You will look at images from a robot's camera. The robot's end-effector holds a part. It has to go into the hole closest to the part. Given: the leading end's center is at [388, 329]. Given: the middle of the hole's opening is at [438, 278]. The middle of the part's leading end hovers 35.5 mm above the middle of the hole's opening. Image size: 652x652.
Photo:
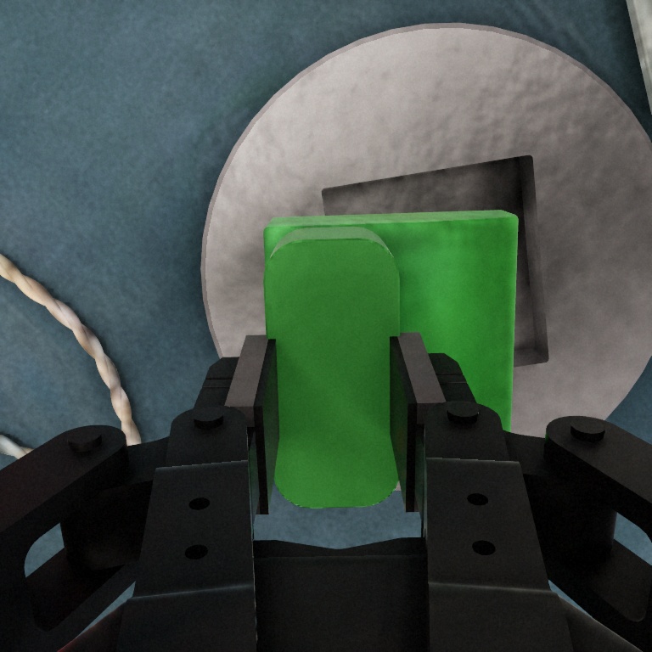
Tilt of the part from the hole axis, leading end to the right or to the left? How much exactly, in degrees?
0°
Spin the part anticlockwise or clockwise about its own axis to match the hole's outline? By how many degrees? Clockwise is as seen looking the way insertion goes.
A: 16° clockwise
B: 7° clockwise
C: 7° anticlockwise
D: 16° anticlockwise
C
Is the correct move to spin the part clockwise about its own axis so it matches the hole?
no
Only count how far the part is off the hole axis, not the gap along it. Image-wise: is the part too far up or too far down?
Too far down
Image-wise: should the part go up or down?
Up
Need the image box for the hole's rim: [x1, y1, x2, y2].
[320, 154, 549, 391]
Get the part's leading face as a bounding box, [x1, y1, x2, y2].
[270, 209, 504, 441]
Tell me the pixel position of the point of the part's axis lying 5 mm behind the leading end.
[389, 334]
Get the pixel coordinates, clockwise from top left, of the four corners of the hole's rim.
[320, 188], [532, 154], [549, 362], [352, 391]
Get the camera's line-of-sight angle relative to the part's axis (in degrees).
15
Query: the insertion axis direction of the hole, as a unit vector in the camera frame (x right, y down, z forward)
[0.00, -0.26, 0.97]
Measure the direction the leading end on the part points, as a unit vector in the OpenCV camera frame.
[0.00, -0.24, 0.97]
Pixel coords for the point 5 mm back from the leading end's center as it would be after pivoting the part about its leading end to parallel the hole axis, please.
[389, 334]
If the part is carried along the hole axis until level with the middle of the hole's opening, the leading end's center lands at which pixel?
[379, 301]
